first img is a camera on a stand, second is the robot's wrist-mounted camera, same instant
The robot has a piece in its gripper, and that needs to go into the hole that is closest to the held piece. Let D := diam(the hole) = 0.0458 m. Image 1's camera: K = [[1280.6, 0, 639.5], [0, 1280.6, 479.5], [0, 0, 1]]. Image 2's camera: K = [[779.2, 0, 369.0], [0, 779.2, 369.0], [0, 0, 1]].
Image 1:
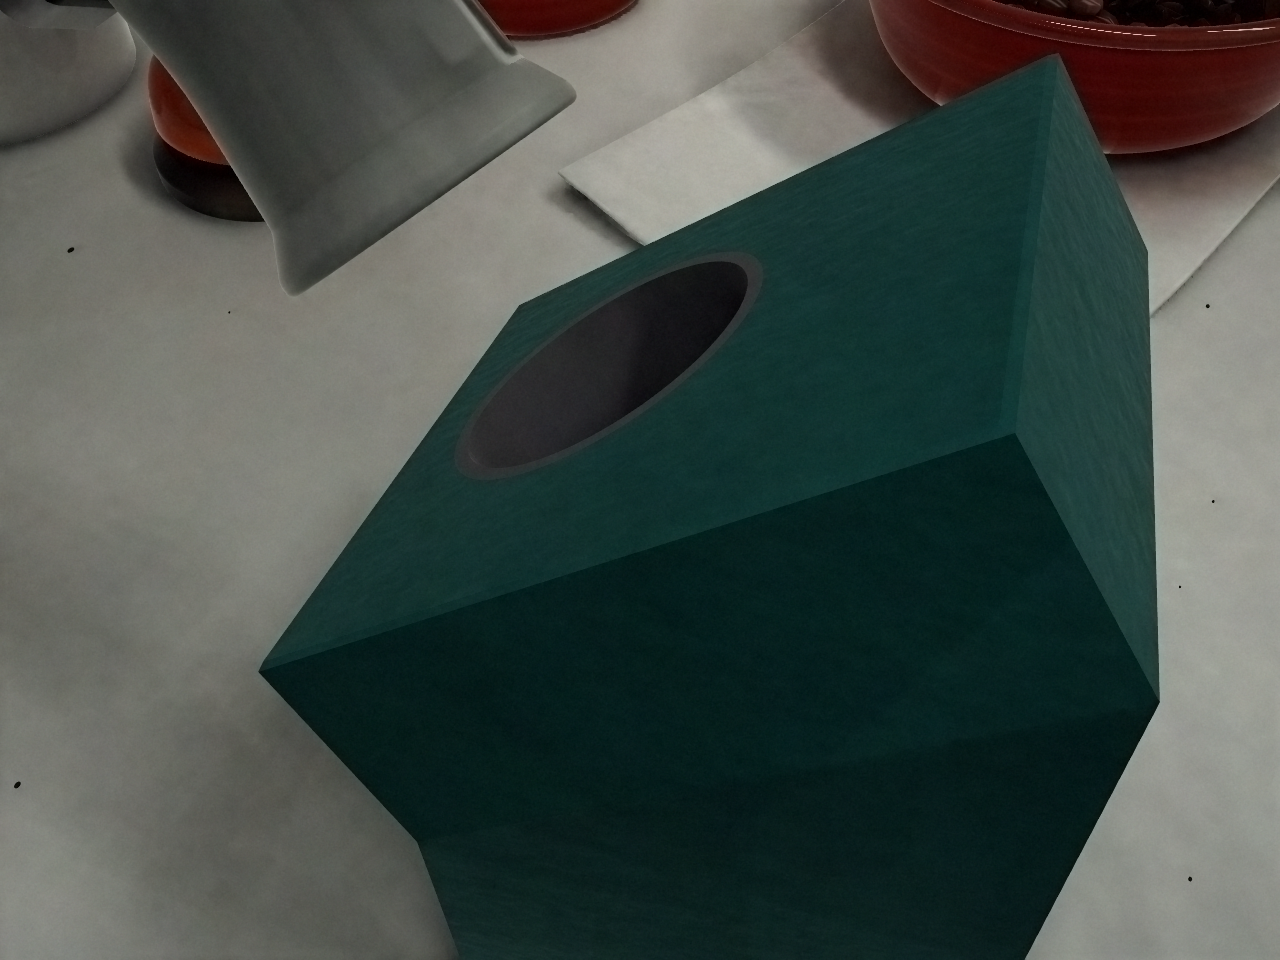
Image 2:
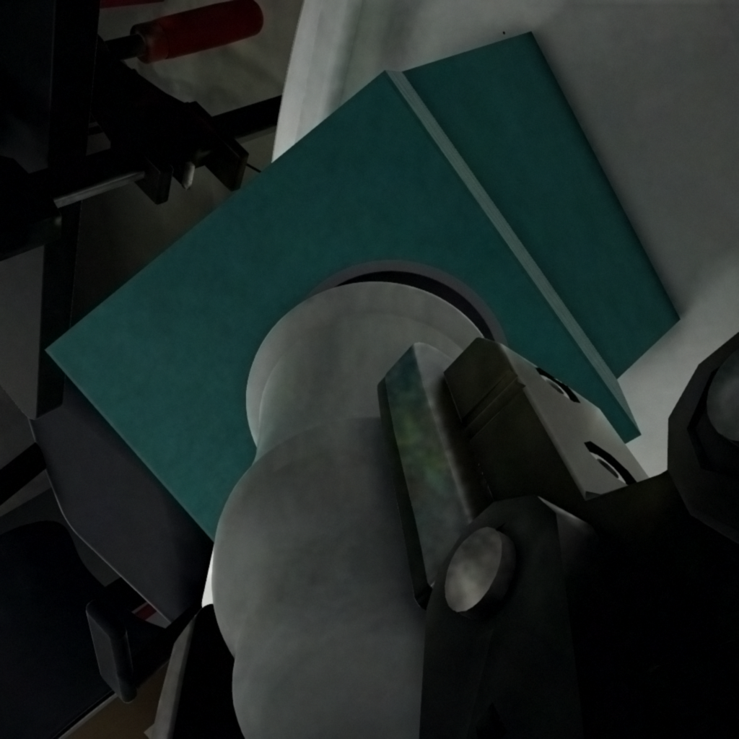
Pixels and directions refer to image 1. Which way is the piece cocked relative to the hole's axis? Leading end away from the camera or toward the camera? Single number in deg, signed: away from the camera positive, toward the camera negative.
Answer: -8
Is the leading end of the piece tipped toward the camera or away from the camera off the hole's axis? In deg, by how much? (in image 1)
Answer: Toward, 8°
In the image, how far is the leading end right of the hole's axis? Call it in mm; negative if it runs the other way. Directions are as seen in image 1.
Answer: -6
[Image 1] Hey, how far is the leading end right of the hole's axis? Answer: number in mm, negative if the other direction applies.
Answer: -6
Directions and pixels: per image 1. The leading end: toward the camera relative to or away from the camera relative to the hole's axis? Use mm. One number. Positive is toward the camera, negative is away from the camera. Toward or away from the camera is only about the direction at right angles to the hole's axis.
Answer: 2
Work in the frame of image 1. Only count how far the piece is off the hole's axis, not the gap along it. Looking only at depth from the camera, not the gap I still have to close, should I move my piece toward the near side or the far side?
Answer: Toward the far side.
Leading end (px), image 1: (435, 199)
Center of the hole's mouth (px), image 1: (603, 360)
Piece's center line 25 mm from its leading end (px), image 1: (314, 26)
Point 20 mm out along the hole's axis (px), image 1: (522, 241)
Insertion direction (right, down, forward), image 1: [0.53, 0.75, 0.40]
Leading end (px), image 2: (374, 402)
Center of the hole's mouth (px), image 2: (393, 374)
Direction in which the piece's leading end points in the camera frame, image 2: [0.00, -0.39, 0.92]
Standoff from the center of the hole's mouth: 31 mm
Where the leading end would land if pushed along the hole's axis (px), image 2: (393, 346)
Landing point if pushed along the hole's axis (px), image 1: (569, 389)
